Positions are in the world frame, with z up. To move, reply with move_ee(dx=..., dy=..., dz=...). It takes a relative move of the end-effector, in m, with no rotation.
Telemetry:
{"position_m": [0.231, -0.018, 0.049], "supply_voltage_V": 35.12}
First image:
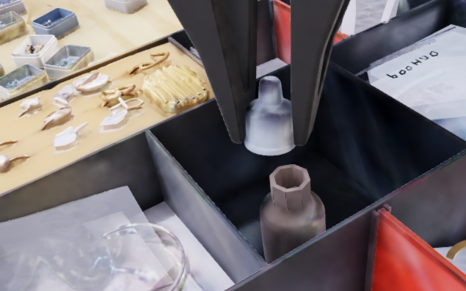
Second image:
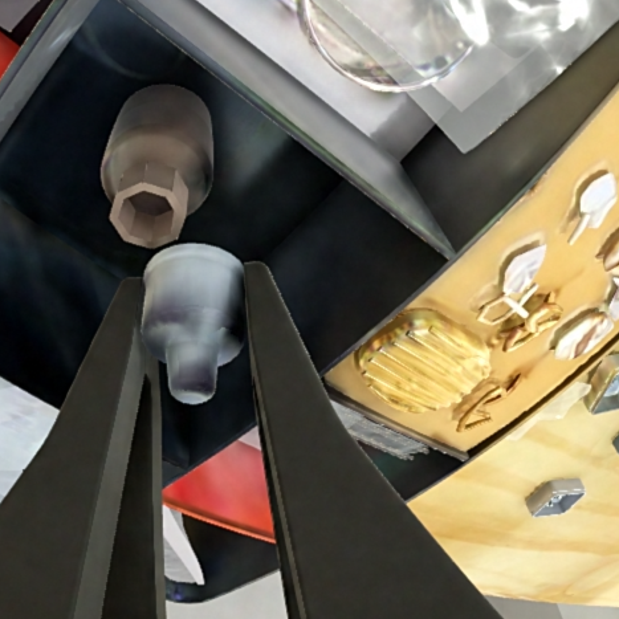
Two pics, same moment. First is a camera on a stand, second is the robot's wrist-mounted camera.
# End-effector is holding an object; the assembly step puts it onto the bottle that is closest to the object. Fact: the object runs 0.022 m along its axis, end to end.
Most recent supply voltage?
35.12 V
